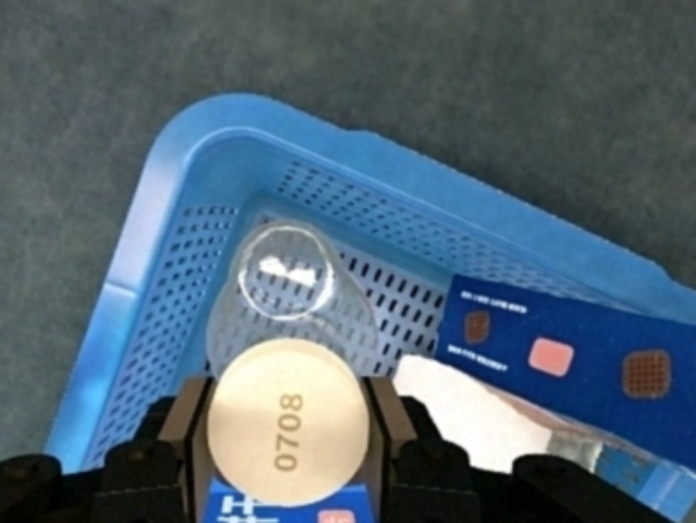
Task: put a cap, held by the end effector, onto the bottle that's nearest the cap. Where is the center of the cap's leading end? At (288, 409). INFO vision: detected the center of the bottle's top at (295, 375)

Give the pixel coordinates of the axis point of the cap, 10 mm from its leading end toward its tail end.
(288, 422)
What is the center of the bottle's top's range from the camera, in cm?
18.9 cm
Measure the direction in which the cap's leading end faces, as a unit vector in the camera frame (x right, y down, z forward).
[-0.02, -0.20, 0.98]
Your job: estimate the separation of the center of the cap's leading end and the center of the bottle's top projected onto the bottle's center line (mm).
32.4
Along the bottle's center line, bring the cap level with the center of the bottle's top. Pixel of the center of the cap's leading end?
(287, 366)
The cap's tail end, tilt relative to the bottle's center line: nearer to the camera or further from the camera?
nearer
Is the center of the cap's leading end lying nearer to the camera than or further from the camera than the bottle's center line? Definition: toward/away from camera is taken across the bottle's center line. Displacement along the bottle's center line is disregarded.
nearer
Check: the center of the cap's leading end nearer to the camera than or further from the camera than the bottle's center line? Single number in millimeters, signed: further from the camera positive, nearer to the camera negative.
-2.9
